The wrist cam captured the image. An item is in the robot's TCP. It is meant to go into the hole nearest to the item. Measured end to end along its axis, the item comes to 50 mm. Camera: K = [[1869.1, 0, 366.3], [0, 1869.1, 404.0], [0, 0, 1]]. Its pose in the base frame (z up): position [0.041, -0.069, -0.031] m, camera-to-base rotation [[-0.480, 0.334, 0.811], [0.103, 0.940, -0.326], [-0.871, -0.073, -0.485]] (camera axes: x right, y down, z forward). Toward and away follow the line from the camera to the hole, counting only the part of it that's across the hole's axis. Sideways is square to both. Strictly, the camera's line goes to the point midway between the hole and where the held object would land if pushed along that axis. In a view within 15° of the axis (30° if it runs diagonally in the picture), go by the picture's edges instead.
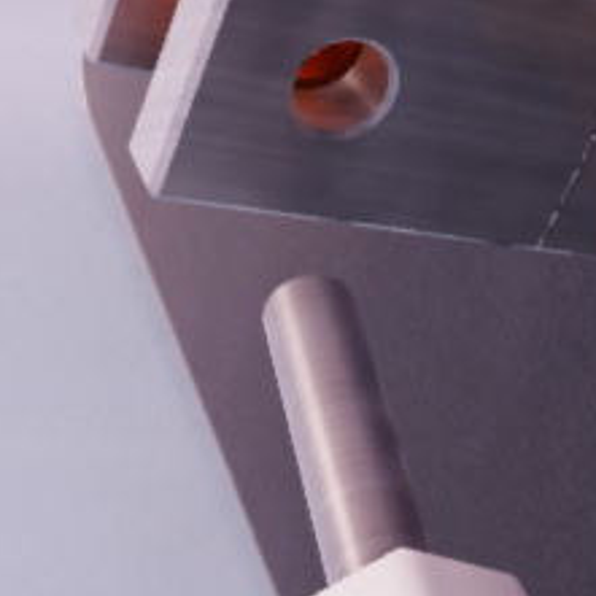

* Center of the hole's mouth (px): (342, 88)
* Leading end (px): (307, 303)
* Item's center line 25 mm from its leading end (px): (386, 590)
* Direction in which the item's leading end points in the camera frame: [-0.19, -0.66, 0.73]
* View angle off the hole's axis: 38°
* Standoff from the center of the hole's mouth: 6.7 mm
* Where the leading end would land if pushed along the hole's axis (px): (276, 242)

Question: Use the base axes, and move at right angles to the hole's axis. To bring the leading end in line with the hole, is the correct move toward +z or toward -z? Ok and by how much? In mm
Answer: -z, 0.2 mm

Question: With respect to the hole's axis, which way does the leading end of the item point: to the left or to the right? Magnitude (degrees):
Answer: Right, 7°

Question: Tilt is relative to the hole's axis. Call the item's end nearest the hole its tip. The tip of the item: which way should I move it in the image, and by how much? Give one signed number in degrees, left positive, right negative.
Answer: 7°

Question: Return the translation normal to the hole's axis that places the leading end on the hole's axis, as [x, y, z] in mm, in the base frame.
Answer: [-10.3, -6.0, -0.2]

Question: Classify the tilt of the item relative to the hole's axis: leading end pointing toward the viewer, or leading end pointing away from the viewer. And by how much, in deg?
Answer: Away, 4°

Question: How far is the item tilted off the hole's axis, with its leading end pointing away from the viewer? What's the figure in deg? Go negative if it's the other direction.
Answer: 4

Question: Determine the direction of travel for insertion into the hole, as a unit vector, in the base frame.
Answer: [0.51, -0.86, 0.00]

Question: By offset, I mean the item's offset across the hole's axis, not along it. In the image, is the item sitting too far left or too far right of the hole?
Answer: Left

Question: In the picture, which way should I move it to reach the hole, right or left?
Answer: right

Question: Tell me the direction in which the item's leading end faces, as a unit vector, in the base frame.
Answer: [0.46, -0.87, -0.14]

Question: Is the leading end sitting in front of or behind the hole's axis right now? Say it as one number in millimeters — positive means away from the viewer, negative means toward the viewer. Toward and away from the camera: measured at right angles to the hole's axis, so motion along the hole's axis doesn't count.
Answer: 8.3

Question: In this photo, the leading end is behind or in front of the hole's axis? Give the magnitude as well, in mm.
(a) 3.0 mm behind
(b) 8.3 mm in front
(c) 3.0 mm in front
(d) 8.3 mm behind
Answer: d
